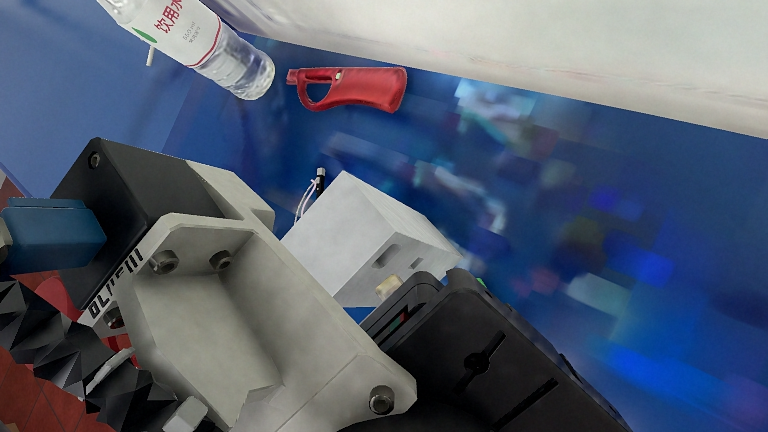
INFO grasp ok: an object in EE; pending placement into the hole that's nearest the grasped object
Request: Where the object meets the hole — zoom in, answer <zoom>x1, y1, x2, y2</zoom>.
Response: <zoom>330, 200, 440, 310</zoom>
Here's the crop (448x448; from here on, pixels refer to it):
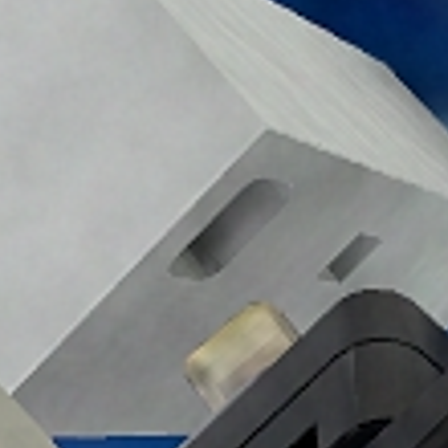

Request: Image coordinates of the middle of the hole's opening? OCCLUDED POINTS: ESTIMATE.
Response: [232, 230]

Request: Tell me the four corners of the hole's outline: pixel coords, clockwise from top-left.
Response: [256, 173], [301, 188], [209, 282], [159, 273]

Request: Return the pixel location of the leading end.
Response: [226, 333]

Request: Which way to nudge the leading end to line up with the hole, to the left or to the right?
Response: Right

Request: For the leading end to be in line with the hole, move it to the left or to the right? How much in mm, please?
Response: Right, 9 mm

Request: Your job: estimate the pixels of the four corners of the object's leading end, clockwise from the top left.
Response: [172, 362], [256, 291], [277, 305], [197, 373]

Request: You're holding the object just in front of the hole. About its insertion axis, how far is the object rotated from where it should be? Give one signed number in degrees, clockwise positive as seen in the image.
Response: +10.4°

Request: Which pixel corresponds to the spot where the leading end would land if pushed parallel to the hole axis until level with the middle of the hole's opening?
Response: [176, 269]

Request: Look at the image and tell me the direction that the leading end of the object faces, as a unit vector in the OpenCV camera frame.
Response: [-0.57, -0.69, 0.45]

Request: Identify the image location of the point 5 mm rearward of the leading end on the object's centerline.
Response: [248, 363]

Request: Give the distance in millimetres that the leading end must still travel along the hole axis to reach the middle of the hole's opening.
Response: 11 mm
